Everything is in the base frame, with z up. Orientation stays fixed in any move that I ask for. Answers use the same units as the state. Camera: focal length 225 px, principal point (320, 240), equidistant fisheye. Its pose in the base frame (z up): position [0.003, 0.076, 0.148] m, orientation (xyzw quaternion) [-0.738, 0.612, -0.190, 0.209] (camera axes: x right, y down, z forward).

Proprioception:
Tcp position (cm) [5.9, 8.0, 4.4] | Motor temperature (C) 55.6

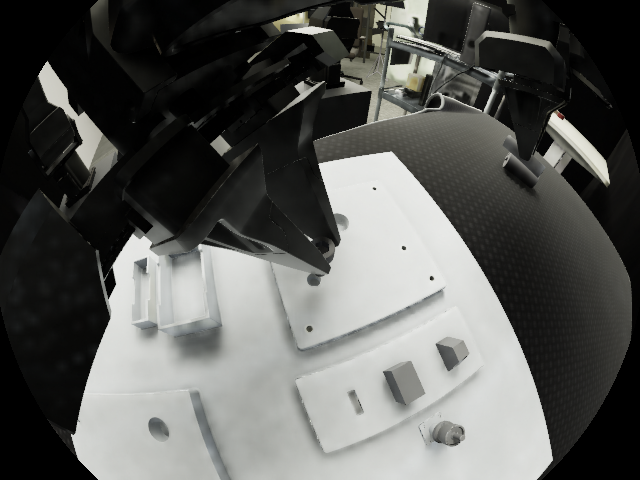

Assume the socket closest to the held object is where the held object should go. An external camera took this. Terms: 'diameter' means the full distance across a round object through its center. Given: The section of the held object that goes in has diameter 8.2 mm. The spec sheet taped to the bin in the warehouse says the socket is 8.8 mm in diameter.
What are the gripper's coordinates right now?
[5.9, 8.0, 4.4]
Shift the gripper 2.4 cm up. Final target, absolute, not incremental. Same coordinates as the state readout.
[5.9, 8.0, 6.8]
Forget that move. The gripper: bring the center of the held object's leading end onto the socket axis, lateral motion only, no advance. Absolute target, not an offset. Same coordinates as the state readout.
[5.7, 8.4, 4.4]
